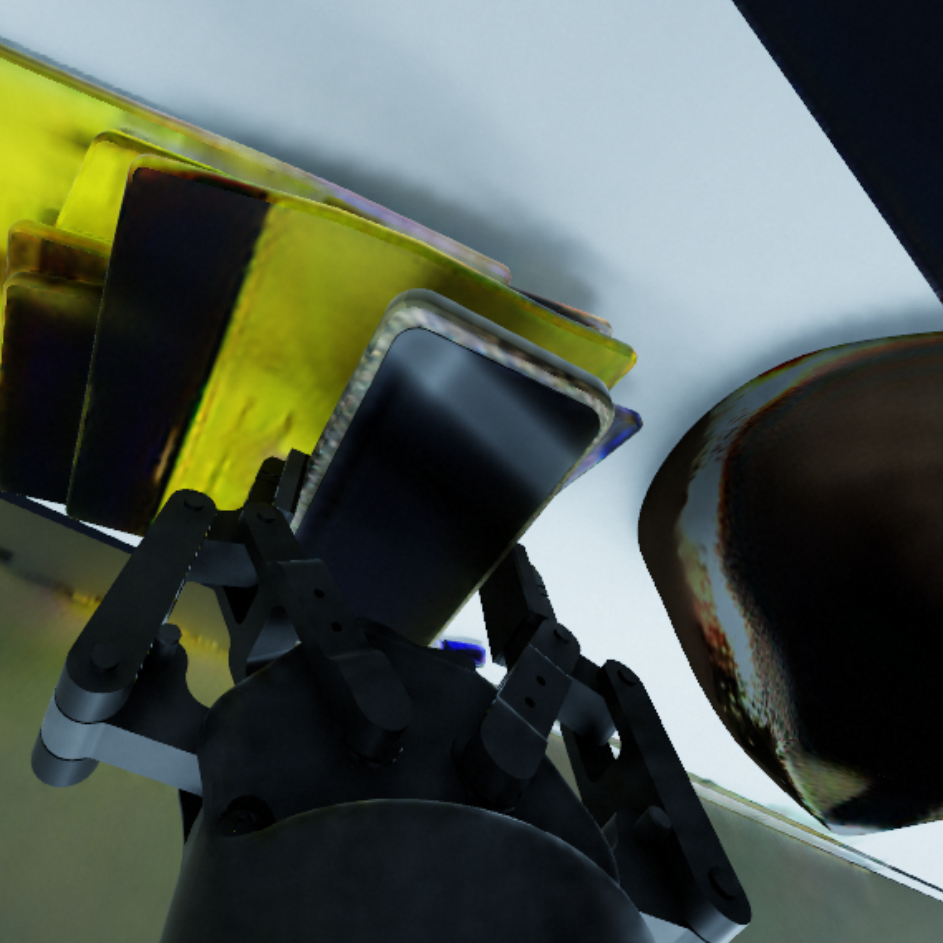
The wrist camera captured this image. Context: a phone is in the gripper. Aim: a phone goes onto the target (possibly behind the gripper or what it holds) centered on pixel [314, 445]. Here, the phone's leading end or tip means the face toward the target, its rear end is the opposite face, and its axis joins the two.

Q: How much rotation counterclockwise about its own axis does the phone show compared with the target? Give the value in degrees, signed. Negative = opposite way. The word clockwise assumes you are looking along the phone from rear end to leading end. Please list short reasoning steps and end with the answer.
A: Across its leading end, its midline runs from [302, 470] to [493, 551]
Matched to the target, that would run from [302, 470] to [493, 551]
So it's rolled about 0°
Answer: 0
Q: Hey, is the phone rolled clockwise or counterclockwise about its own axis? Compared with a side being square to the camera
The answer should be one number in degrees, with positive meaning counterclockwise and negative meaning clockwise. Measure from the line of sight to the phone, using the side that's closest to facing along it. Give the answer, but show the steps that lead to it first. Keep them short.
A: Across its leading end, its midline runs from [302, 470] to [493, 551]
Square to the camera, that would run from [295, 501] to [507, 522]
So it's rolled about 22° clockwise
Answer: -22
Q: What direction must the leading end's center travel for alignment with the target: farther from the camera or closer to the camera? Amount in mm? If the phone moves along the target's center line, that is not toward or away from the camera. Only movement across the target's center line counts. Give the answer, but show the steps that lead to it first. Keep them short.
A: Leading end at [400, 511], target at [314, 445]
Gap along the axis ≈ 31.4 mm
Pushed straight on, it lands at [398, 446]
Its miss has a component of 3.5 px closer to the camera
Scale that way ≈ 1.77 px/mm
Offset = 3.5 / 1.77 = 2.0 mm
Answer: 2.0 mm farther
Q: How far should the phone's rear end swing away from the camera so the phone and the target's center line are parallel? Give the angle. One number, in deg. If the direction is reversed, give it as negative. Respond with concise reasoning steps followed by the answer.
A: If it were straight, the phone would be seen about 53° from end-on
It's seen about 43° from end-on
Its rear end leans 53 - 43 = 10° closer to the camera, so its leading end points farther from the camera
Answer: 10
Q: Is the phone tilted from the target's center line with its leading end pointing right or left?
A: right
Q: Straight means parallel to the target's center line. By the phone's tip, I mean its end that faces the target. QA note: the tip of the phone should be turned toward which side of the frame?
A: Left
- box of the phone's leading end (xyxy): [233, 276, 629, 670]
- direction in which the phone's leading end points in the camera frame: [0.10, -0.46, 0.88]
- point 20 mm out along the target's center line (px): [309, 485]
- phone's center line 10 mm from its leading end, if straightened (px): [400, 536]
